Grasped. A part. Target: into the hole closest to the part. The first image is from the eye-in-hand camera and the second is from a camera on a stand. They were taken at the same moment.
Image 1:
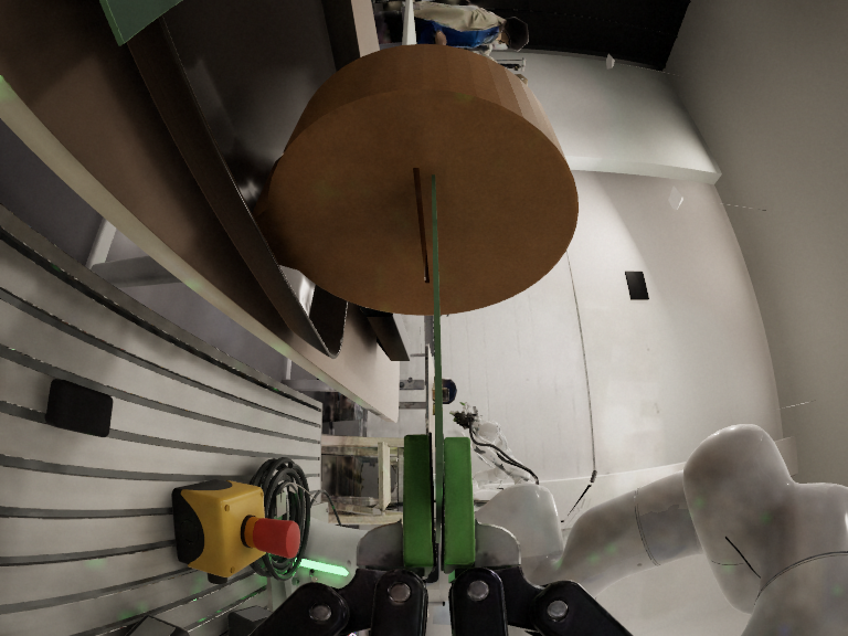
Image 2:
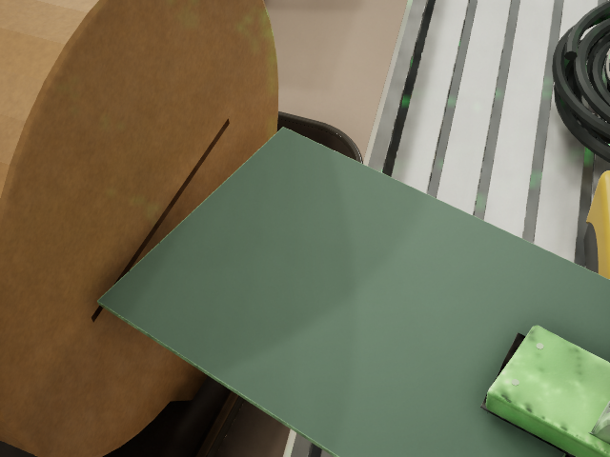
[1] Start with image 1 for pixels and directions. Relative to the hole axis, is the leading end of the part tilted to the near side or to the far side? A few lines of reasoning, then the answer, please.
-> Leading end at (434, 251)
50 mm back along its center line: (436, 330)
If it were straight, that would be at (434, 346)
The difference has a component of 13.4 px to the near side
At about 1.22 px/mm, that's 13.4 / 1.22 = 11.0 mm
Its back end leans asin(11.0 / 50) = 13° that way, so its leading end points to the far side
So: Far side
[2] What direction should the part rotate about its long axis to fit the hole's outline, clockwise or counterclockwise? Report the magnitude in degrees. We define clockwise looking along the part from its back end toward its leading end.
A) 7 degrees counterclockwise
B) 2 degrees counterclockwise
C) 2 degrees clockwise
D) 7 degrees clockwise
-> B
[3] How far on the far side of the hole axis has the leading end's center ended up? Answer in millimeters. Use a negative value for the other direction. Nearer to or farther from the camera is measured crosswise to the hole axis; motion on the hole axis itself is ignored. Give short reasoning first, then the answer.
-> Image 1: leading end at (434, 251), hole at (422, 234)
Image 2: leading end at (197, 209), hole at (166, 212)
Let g be the gap along the axis, d the offset away from image 1's camera, and s the offset to the right in image 1
s ≈ 5.8 mm
In image 1 it looks 8.2 mm out along the axis: 0.72 g + 0.69 d - 0.01 s = 8.2
In image 2 it looks -3.6 mm across the axis (down is positive): -0.8 d - 0.6 s = -3.6
Solving: g = 11.3 mm, d = 0.2 mm
So: +0.2
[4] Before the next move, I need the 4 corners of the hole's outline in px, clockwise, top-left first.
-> (412, 168), (418, 167), (429, 283), (425, 283)
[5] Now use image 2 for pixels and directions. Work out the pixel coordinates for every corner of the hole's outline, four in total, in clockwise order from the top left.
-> (228, 117), (229, 123), (93, 322), (91, 317)
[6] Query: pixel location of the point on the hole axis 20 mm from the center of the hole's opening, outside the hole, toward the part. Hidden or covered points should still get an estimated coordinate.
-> (225, 231)
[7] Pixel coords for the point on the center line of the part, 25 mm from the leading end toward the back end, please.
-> (264, 246)
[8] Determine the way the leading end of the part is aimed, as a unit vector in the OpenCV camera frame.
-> [-0.79, -0.42, 0.44]
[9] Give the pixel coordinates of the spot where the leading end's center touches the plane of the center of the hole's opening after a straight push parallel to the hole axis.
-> (162, 198)
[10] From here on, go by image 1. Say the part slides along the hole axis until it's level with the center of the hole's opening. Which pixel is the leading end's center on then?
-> (434, 234)
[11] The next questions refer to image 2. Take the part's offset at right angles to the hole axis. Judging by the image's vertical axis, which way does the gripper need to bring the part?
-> Down
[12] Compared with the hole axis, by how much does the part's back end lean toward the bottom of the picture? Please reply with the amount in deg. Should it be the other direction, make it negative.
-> +10
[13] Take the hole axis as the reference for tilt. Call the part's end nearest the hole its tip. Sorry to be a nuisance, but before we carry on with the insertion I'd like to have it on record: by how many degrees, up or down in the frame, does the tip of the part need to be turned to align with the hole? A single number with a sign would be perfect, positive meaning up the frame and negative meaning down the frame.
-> -10°
